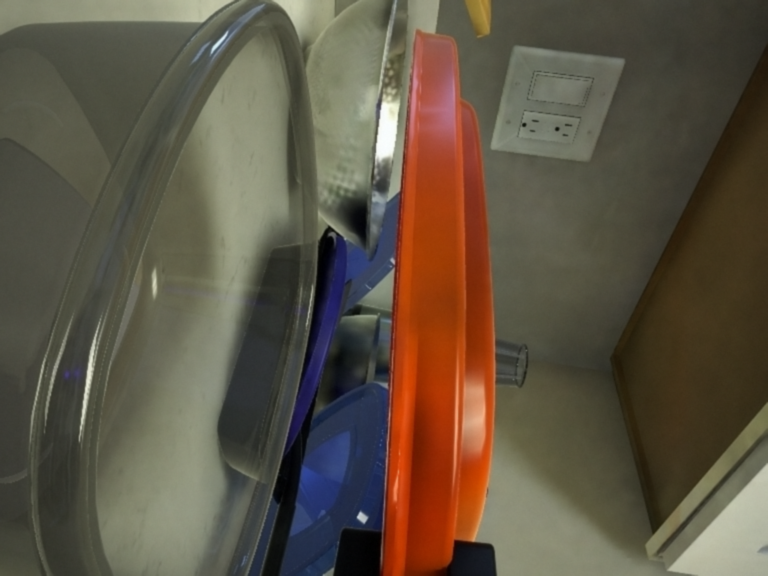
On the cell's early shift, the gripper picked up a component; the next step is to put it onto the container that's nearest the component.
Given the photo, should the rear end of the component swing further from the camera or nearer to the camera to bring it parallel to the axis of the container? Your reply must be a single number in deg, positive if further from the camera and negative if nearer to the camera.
-1
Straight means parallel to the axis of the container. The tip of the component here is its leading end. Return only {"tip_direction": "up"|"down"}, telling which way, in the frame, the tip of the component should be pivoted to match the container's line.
{"tip_direction": "up"}
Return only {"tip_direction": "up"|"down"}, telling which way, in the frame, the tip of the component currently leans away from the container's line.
{"tip_direction": "down"}
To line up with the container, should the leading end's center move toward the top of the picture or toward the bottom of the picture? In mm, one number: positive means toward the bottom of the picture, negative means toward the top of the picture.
1.2
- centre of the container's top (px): [260, 336]
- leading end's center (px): [390, 351]
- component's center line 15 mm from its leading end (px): [438, 353]
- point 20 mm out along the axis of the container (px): [324, 345]
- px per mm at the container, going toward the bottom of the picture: 3.2
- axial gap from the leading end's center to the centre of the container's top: 40.5 mm
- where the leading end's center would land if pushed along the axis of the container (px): [261, 332]
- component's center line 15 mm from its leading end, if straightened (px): [438, 358]
